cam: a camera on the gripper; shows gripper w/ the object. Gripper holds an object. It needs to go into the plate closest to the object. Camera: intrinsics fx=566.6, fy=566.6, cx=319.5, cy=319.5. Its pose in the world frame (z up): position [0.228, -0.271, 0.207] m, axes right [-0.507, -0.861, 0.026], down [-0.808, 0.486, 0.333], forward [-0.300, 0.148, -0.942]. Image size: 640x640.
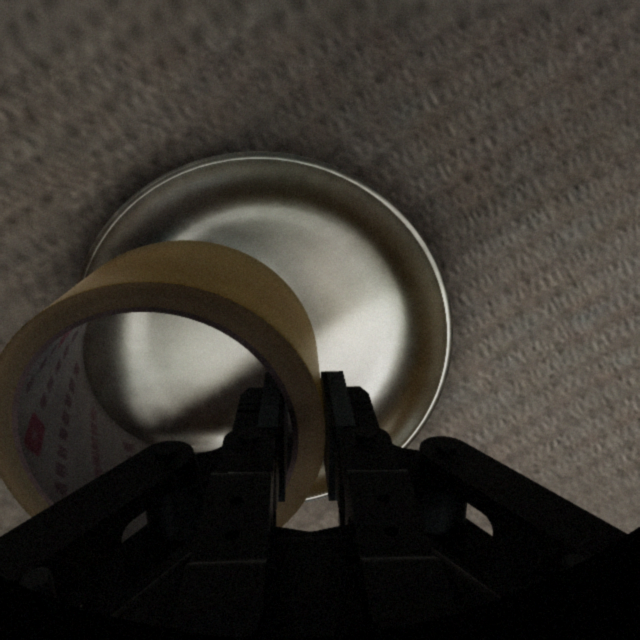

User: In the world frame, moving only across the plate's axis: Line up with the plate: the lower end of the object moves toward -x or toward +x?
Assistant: -x
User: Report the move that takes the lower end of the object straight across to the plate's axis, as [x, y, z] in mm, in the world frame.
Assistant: [-10.5, -25.2, 0.0]
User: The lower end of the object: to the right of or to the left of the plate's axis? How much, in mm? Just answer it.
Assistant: Left, 24 mm
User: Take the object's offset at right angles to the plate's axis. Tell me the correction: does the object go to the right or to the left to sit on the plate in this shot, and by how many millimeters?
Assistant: To the right, 24 millimeters
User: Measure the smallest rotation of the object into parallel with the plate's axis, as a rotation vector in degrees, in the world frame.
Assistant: [-1, 0, 0]
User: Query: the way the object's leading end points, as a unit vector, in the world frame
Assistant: [0.01, 0.02, -1.00]
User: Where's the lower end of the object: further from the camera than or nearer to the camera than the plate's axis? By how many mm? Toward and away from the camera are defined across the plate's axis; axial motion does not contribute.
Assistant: Further, 13 mm
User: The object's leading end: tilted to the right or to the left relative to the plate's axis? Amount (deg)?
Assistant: Left, 1°
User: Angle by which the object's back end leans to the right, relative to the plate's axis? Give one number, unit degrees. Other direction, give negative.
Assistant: 1
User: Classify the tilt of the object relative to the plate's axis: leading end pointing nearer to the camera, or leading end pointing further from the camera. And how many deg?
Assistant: Further, 1°
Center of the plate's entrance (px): [264, 349]
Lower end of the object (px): [189, 362]
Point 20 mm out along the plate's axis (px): [260, 372]
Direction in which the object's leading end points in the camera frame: [-0.05, -0.33, 0.94]
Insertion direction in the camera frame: [-0.03, -0.33, 0.94]
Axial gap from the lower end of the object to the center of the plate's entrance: 3 mm
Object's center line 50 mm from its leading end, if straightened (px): [155, 435]
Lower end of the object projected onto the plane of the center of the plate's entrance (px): [191, 359]
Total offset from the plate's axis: 27 mm
